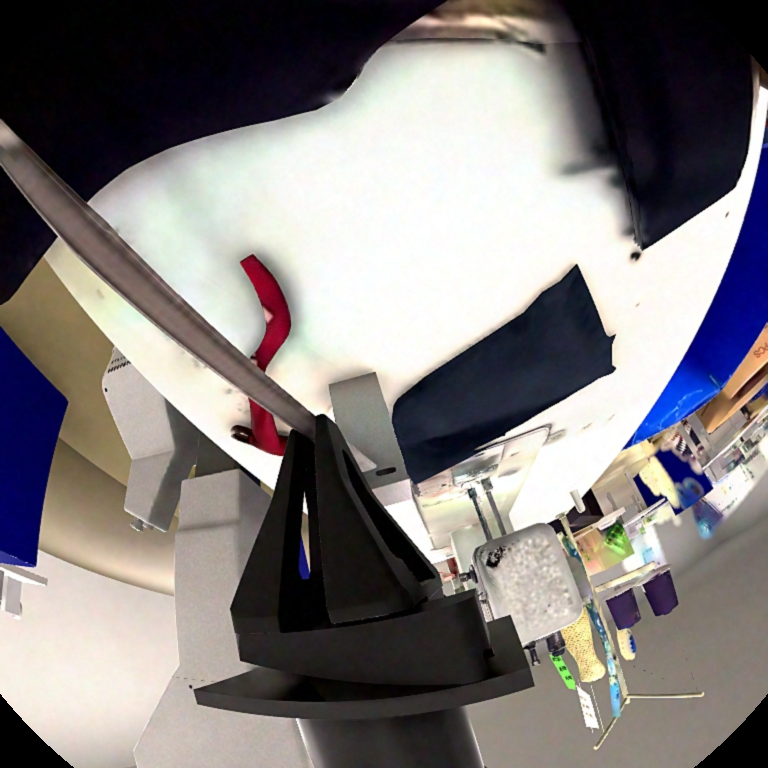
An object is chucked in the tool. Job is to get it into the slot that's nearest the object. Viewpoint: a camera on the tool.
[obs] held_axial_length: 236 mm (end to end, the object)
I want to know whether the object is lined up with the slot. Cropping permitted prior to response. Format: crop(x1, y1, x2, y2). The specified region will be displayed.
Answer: crop(310, 430, 410, 530)
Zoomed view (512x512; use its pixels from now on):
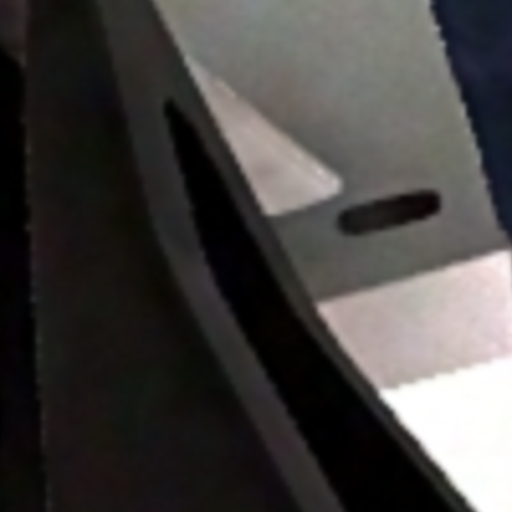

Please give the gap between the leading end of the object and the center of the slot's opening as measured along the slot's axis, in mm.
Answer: 12.0

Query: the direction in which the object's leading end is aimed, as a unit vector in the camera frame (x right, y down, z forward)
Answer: [0.28, 0.45, 0.85]

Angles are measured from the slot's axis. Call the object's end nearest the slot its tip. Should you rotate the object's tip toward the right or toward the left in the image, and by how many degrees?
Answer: Toward the left, 12.0°

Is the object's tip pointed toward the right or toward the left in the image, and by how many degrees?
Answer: Toward the right, 12.0°

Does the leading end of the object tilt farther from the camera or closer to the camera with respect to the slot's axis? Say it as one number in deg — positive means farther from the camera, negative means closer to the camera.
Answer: 8.3

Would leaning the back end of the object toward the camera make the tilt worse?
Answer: Yes

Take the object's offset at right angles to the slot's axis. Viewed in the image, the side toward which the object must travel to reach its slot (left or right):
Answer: Right

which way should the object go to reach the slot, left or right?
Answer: right

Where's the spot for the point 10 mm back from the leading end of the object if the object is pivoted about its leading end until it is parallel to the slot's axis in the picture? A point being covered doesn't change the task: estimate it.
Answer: (285, 160)

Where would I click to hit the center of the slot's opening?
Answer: (388, 212)

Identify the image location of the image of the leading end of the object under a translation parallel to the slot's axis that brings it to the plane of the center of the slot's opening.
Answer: (316, 240)

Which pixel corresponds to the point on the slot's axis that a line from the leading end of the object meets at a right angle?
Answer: (376, 169)

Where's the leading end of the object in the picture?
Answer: (300, 198)

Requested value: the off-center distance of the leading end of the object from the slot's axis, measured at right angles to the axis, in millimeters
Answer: 9.4

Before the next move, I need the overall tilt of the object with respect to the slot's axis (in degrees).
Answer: 14.5
